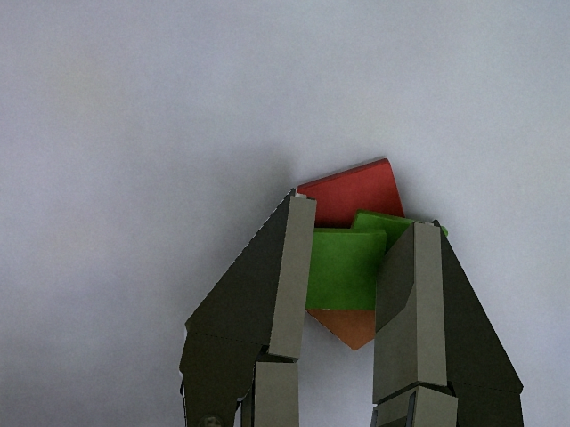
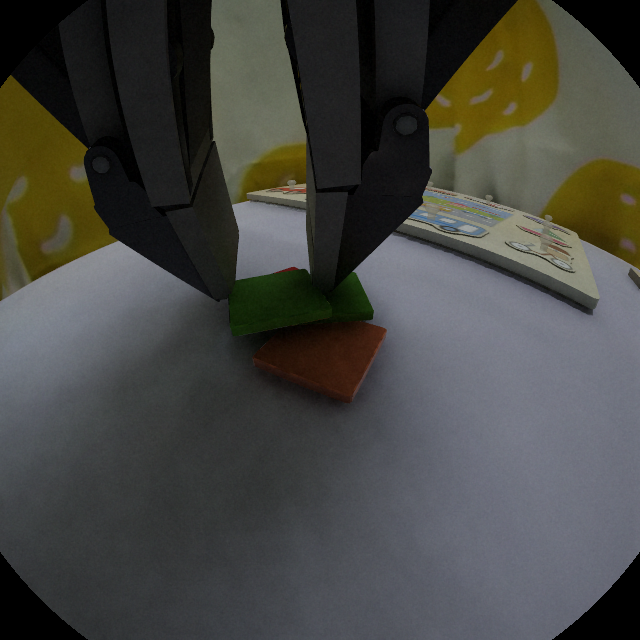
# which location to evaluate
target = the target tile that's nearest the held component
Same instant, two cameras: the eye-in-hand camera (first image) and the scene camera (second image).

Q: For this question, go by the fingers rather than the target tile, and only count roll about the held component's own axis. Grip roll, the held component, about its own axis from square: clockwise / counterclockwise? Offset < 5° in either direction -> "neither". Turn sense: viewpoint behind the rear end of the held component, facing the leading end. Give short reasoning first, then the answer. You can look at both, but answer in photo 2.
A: Across its leading end, its midline runs from x=230, y=310 to x=317, y=294
Square in the fingers, that would run from x=230, y=305 to x=319, y=298
So it's rolled about 12° counterclockwise
=> counterclockwise
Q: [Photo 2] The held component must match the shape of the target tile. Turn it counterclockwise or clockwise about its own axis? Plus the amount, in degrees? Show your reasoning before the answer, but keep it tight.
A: Across its leading end, its midline runs from x=230, y=310 to x=317, y=294
Matched to the target tile, that would run from x=231, y=305 to x=319, y=298
So it's rolled about 12° counterclockwise
=> clockwise, 12°
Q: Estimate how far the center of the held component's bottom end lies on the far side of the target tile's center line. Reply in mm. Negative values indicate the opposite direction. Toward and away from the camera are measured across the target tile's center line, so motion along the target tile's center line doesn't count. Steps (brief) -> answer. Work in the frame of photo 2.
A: Photo 2: leading end at x=274, y=302, target tile at x=322, y=290
Photo 1: leading end at x=334, y=267, target tile at x=388, y=261
Let g be the gap along the axis, d the offset away from photo 2's camera, and s the offset to the right in photo 2
s ≈ -14.2 mm
In photo 2 it looks -2.9 mm out along the axis: 0.88 g + 0.48 d + 0.05 s = -2.9
In photo 1 it looks -2.4 mm out along the axis: 0.58 g - 0.69 d + 0.44 s = -2.4
Solving: g = 0.4 mm, d = -5.3 mm
=> -5.3
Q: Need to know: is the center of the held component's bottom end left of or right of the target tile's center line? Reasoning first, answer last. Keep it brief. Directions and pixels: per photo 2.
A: Leading end at x=274, y=302, target tile at x=322, y=290
Gap along the axis ≈ 0.3 mm
Pushed straight on, it lands at x=274, y=302
Its miss has a component of 48.6 px left
Scale that way ≈ 3.42 px/mm
Offset = 48.6 / 3.42 = 14.2 mm
=> left
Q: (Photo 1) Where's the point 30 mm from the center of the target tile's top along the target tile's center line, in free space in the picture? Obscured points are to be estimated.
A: x=411, y=335
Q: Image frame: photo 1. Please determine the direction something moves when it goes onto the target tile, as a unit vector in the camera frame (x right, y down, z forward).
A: [0.01, -0.48, 0.88]
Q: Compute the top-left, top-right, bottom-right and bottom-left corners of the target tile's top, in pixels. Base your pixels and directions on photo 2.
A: x=281, y=275, x=355, y=271, x=375, y=311, x=278, y=317
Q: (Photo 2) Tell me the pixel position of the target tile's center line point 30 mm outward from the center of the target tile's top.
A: x=321, y=190
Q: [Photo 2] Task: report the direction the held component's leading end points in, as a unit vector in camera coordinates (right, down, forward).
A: [0.02, 0.82, 0.58]
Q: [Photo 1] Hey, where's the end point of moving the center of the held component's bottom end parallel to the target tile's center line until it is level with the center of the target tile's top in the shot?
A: x=334, y=266
